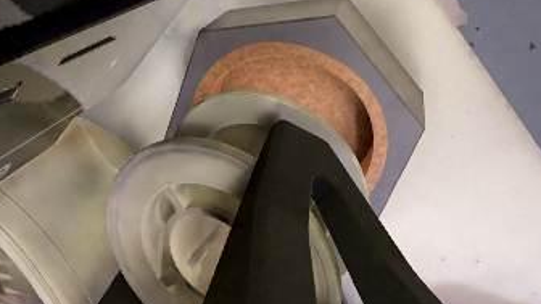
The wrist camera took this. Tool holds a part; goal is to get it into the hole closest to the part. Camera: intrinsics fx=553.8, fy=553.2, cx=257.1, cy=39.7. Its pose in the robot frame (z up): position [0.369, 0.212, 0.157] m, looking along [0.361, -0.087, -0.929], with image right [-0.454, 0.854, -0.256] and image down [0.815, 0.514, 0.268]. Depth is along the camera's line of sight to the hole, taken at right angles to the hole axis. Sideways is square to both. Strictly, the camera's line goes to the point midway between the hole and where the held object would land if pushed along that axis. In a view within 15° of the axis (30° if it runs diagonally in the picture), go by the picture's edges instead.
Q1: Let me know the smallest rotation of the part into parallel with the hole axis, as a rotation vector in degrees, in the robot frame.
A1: [-9, -4, 0]
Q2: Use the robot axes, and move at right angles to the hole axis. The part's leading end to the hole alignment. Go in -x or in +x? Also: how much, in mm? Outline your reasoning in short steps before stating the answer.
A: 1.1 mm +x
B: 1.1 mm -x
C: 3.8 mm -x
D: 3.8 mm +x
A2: Move right ≈ -1.3 mm, along [-0.10, 1.00, 0.00]
Move away from the camera ≈ 3.7 mm, along [1.00, 0.10, 0.00]
x: -1.3 × -0.1 + 3.7 × 1.0 = 3.8 mm
Answer: D
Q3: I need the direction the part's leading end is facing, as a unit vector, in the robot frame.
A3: [-0.08, 0.15, -0.99]
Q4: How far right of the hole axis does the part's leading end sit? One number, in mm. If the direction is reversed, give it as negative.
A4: 1.3
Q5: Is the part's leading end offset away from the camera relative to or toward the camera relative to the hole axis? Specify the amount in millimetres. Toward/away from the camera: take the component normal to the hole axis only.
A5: toward, 3.7 mm
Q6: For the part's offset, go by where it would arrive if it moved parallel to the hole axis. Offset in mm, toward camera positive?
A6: 3.7 mm
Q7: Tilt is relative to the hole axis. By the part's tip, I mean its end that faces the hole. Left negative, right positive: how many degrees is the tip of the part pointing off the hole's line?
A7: 9°
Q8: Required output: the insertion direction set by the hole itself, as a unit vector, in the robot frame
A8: [0.00, 0.00, -1.00]
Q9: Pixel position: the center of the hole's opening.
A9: [284, 136]
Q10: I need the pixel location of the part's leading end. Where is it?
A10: [263, 189]
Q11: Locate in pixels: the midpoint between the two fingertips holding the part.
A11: [221, 199]
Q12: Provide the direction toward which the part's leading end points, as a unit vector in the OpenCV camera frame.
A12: [0.42, -0.25, 0.87]
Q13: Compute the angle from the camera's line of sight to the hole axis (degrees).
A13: 28°
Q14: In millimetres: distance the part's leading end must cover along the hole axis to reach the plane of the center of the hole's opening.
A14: 38.6 mm
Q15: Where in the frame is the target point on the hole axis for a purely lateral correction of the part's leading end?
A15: [254, 197]
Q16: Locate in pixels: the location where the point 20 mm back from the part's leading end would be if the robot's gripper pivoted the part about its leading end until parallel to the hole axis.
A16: [242, 233]
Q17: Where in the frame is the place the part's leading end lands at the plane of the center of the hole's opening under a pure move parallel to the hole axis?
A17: [292, 129]
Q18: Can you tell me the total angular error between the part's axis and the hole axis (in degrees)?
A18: 10°
